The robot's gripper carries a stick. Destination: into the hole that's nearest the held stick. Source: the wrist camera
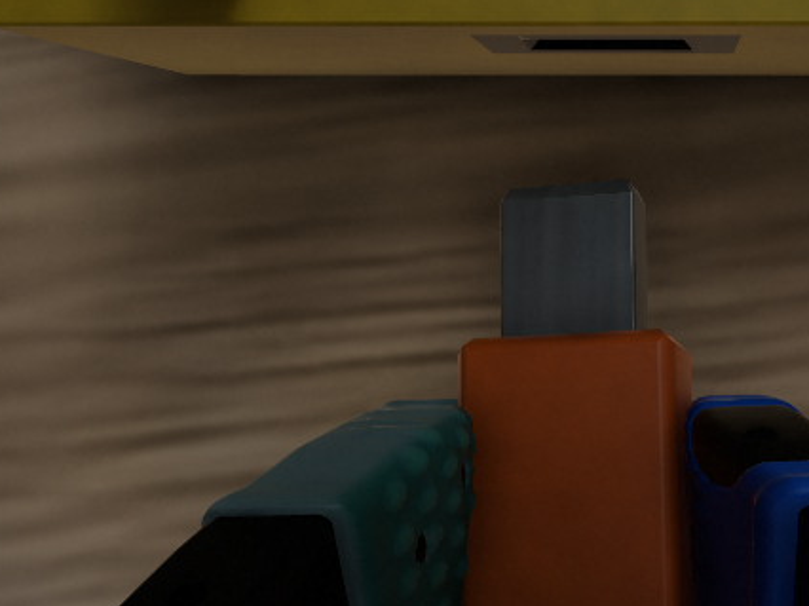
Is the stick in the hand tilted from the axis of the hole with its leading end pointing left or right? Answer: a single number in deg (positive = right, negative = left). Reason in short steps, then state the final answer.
Leading end at [573, 188]
30 mm back along its center line: [578, 516]
If it were straight, that would be at [575, 505]
The difference has a component of 3.5 px right
At about 10.79 px/mm, that's 3.5 / 10.79 = 0.3 mm
Its tail end leans asin(0.3 / 30) = 1° that way, so its leading end points left
Answer: -1

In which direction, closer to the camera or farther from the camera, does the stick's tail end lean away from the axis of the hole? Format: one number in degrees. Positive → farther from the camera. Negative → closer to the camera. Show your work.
If it were straight, the stick would be seen about 90° from end-on
It's seen about 75° from end-on
Its tail end leans 90 - 75 = 15° closer to the camera, so its leading end points farther from the camera
Answer: -15

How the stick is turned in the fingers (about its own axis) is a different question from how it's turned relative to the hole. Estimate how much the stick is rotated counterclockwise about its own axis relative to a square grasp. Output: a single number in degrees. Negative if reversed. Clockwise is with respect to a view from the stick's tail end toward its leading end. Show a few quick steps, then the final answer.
Across its leading end, its midline runs from [508, 193] to [639, 183]
Square in the fingers, that would run from [505, 190] to [641, 186]
So it's rolled about 11° counterclockwise
Answer: 11

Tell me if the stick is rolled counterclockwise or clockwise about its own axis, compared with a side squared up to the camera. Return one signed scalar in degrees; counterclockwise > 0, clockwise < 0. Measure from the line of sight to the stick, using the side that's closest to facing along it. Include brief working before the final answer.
Across its leading end, its midline runs from [508, 193] to [639, 183]
Square to the camera, that would run from [504, 188] to [641, 187]
So it's rolled about 15° counterclockwise
Answer: 15

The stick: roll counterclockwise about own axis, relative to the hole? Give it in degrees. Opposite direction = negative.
11

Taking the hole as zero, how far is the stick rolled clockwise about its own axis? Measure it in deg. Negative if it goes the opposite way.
-11

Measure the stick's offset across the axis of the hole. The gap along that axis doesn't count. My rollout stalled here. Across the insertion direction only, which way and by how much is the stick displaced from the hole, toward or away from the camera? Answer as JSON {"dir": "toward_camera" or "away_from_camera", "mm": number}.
{"dir": "toward_camera", "mm": 4.7}

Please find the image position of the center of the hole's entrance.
[609, 44]

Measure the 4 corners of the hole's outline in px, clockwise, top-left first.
[526, 39], [688, 39], [686, 49], [535, 49]

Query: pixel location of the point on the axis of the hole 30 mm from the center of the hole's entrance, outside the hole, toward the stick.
[610, 361]

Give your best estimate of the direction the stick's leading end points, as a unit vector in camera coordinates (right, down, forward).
[-0.02, -1.00, 0.10]

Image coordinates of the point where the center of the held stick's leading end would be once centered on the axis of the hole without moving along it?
[609, 188]

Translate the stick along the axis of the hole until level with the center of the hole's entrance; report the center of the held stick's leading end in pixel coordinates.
[572, 38]

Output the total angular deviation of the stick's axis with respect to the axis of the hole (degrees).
15
